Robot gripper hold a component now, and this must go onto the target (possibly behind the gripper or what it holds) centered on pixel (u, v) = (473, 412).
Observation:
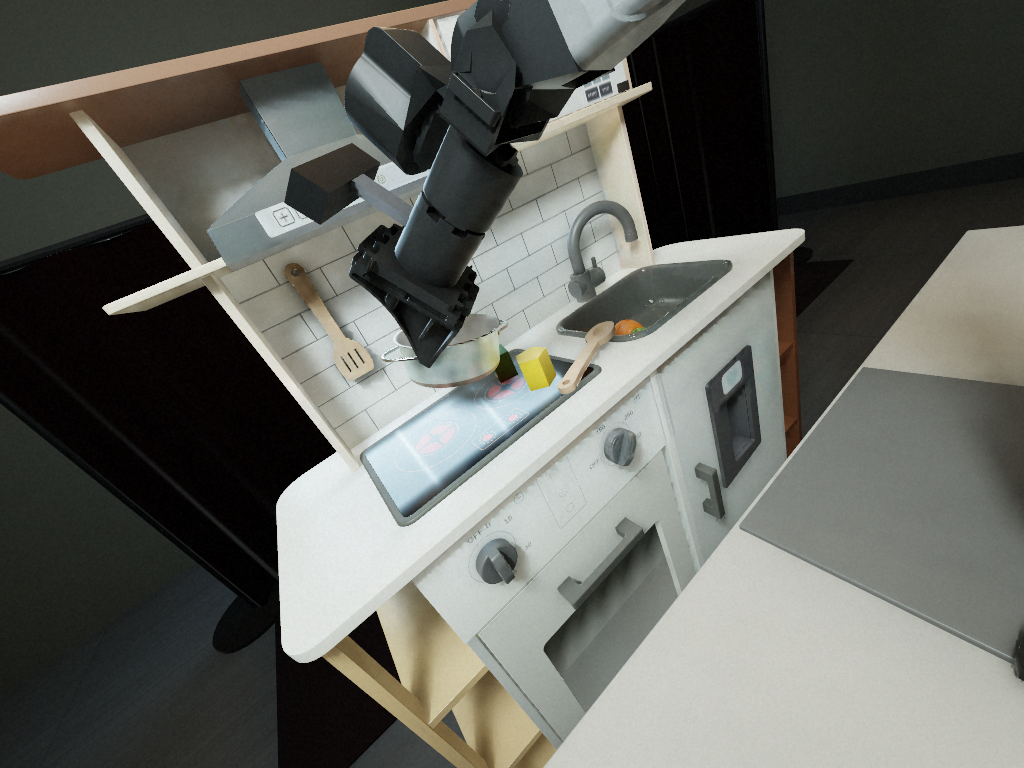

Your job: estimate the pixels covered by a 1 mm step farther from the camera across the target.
0.4
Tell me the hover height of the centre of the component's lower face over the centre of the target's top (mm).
57
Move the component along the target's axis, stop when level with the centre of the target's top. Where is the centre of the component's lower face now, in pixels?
(475, 407)
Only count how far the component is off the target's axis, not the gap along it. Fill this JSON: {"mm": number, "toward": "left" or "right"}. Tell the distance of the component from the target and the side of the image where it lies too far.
{"mm": 5, "toward": "right"}
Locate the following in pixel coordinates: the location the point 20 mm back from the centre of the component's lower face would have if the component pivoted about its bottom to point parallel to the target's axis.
(448, 356)
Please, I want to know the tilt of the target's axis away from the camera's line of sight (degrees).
63
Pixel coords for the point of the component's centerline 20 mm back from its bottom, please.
(452, 355)
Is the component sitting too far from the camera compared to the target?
Yes
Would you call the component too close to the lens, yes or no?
No
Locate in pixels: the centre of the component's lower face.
(455, 370)
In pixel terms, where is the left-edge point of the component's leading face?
(413, 380)
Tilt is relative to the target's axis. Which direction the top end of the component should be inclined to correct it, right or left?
It should be inclined to the left.
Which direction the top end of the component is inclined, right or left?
It is inclined to the right.
